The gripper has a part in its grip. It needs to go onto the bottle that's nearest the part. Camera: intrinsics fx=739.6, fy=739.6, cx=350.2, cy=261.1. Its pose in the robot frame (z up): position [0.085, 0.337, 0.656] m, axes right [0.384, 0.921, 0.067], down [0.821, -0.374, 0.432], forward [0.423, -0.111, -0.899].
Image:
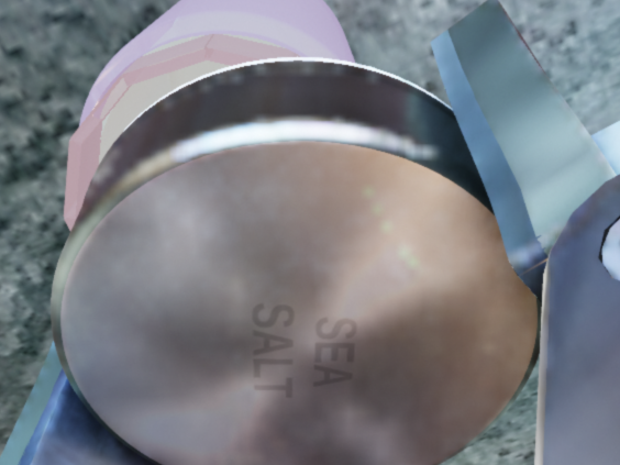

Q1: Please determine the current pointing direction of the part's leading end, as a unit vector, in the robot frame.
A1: [-0.17, 0.08, -0.98]
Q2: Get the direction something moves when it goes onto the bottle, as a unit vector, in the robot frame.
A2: [0.00, 0.00, -1.00]
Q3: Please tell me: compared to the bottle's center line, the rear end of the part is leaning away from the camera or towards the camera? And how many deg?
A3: away, 11 degrees
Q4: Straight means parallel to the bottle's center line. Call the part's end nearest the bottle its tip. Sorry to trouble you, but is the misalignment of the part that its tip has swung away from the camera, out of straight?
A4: No
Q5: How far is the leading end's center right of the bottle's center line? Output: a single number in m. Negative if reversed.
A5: 0.0097
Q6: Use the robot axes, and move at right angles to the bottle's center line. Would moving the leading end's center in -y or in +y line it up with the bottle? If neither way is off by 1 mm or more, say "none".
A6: -y
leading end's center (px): (303, 260)
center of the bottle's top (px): (223, 208)
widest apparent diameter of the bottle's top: 315 px
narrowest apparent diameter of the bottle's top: 286 px
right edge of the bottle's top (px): (376, 226)
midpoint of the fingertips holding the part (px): (311, 219)
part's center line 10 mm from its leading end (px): (303, 323)
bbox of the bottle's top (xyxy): [64, 51, 376, 340]
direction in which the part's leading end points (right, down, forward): [-0.05, -0.59, 0.80]
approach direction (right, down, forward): [-0.07, -0.43, 0.90]
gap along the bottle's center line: 0.0154 m
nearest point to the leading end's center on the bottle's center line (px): (210, 263)
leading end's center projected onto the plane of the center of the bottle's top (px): (302, 207)
